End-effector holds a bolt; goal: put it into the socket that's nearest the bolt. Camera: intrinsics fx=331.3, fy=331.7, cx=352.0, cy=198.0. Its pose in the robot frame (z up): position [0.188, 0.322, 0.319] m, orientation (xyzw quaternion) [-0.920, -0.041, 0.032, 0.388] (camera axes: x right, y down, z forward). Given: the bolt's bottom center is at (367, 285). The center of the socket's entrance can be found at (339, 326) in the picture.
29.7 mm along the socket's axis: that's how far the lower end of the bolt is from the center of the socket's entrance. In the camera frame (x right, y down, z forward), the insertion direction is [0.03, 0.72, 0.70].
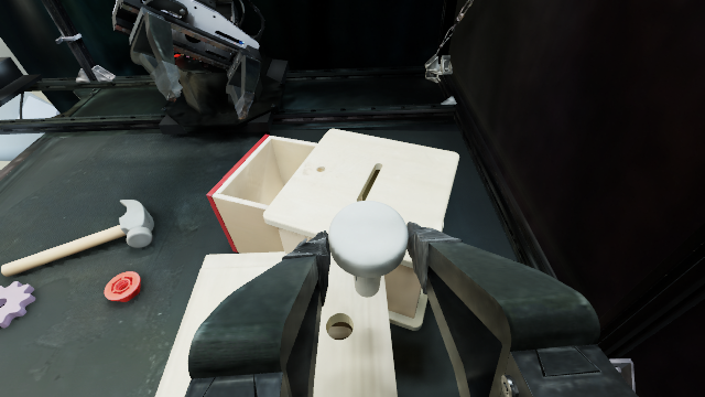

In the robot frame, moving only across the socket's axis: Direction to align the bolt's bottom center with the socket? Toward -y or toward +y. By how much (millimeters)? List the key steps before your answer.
Move to the right ≈ -16.8 mm, along [0.99, 0.15, 0.00]
Move further from the camera ≈ -8.3 mm, along [-0.15, 0.99, 0.00]
y: -16.8 × 0.15 + -8.3 × 0.99 = -10.7 mm
So: 10.7 mm -y

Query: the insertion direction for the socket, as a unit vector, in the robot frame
[0.00, 0.00, -1.00]

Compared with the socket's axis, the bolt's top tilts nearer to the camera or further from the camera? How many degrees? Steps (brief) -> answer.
If it were straight, the bolt would be seen about 31° from end-on
It's seen about 24° from end-on
Its top leans 31 - 24 = 7° nearer to the camera, so its bottom points further from the camera
So: 7° nearer

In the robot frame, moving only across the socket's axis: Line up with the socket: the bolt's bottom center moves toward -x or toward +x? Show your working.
Move to the right ≈ -16.8 mm, along [0.99, 0.15, 0.00]
Move further from the camera ≈ -8.3 mm, along [-0.15, 0.99, 0.00]
x: -16.8 × 0.99 + -8.3 × -0.15 = -15.4 mm
So: -x

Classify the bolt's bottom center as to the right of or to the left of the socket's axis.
Right

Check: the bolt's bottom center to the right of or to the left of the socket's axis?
Right

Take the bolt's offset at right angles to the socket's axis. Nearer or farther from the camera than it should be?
farther

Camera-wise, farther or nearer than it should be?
Farther

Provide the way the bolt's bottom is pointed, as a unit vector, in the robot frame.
[-0.01, 0.13, -0.99]
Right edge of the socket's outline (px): (353, 325)
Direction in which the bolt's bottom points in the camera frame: [0.03, 0.62, 0.78]
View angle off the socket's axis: 25°
